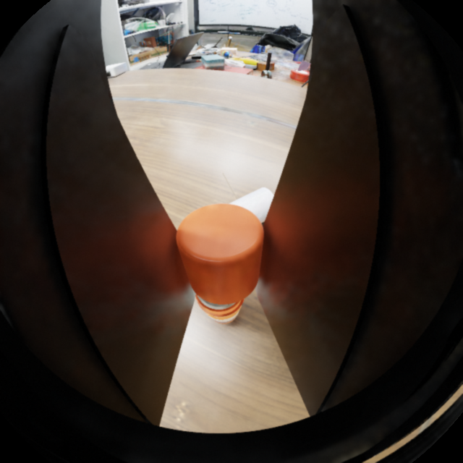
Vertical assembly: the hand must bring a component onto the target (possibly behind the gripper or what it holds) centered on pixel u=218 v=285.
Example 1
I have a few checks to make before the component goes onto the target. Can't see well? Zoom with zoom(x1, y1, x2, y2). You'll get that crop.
zoom(180, 200, 310, 330)
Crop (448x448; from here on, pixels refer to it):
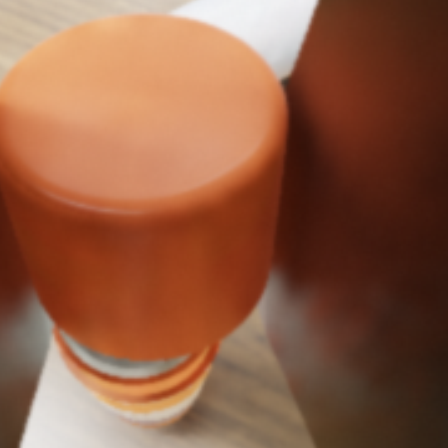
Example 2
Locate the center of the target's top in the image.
[132, 294]
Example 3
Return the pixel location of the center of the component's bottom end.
[150, 253]
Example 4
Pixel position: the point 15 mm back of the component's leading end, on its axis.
[141, 165]
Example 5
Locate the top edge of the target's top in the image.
[134, 217]
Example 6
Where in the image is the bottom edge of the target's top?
[131, 376]
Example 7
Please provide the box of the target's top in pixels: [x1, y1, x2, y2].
[51, 217, 215, 375]
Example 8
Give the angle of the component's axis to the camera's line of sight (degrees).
35
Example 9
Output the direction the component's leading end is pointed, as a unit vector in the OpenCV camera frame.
[0.03, 0.72, 0.69]
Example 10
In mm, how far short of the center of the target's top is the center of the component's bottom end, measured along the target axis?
Hard to tell from nearly end-on: probably 16 to 27 mm. A look from the side would help.
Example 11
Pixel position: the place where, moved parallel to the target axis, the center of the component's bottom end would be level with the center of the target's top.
[153, 291]
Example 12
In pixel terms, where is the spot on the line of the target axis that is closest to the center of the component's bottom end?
[125, 256]
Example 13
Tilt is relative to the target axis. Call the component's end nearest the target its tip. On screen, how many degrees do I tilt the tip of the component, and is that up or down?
17°, up
